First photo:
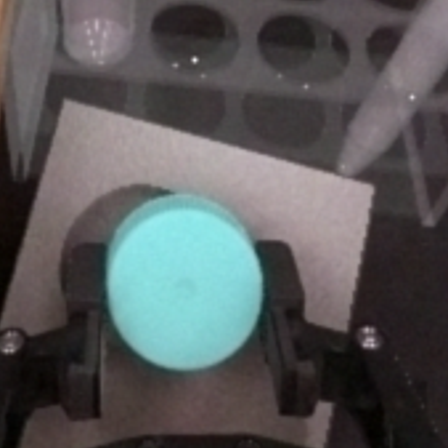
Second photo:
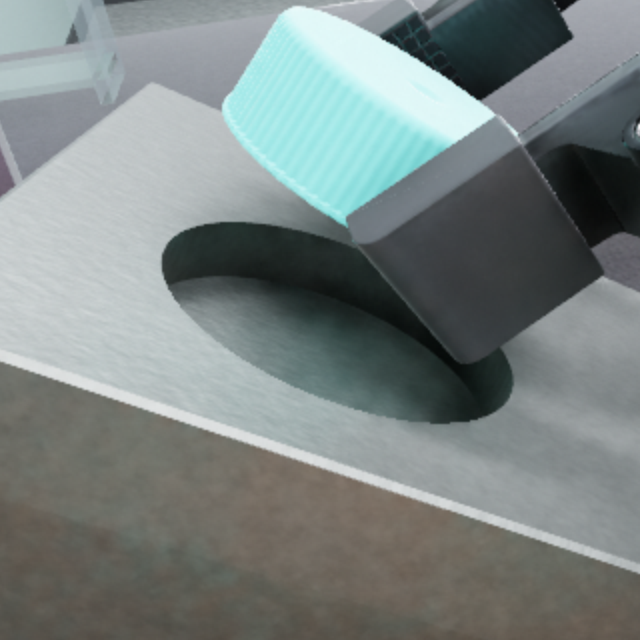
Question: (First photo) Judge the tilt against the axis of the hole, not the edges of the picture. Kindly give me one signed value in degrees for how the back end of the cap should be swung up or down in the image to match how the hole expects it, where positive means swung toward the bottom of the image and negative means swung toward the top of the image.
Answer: -7°
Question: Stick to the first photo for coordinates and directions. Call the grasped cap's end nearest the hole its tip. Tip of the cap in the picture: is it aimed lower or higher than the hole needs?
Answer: higher
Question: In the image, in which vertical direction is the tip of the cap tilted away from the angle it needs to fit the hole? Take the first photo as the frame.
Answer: Up
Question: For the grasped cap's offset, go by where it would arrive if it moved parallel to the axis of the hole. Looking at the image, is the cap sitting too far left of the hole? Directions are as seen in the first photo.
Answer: No
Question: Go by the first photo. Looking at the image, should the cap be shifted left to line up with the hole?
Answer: Yes
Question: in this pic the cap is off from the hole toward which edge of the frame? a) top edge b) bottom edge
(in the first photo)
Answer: a
